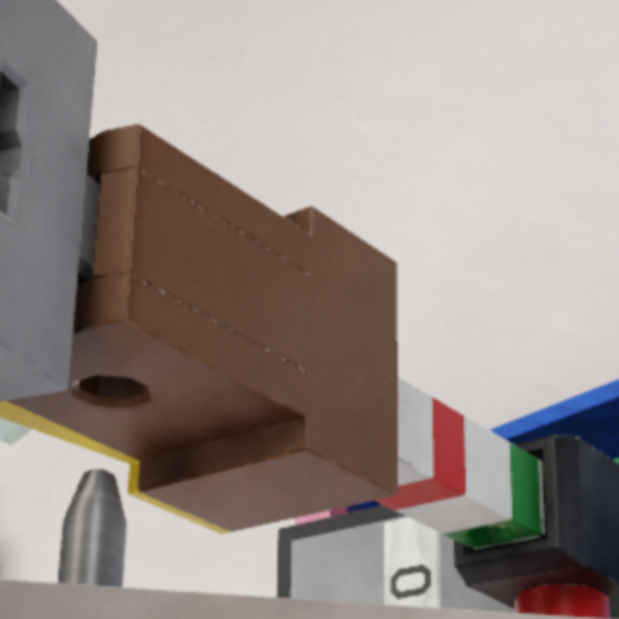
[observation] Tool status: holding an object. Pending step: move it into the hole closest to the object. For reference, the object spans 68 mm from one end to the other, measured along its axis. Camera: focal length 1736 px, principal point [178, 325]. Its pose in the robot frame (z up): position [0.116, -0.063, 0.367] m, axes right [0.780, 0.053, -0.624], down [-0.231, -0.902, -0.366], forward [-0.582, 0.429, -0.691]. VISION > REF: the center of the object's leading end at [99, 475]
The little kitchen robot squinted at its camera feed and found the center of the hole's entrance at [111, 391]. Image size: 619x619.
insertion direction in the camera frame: [0.05, -0.90, 0.43]
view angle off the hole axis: 67 deg
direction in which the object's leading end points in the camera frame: [0.05, -0.83, 0.55]
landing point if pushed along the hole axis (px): [105, 391]
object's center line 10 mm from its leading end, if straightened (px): [92, 562]

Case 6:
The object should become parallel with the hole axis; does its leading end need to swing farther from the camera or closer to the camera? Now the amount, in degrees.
8 deg closer

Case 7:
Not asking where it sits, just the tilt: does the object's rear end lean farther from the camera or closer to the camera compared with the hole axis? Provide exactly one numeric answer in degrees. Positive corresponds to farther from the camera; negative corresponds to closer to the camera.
-8

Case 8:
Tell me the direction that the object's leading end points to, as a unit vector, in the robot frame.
[-0.09, 0.99, -0.11]

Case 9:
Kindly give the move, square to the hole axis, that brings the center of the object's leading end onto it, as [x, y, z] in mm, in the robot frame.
[0.6, 0.0, -0.4]
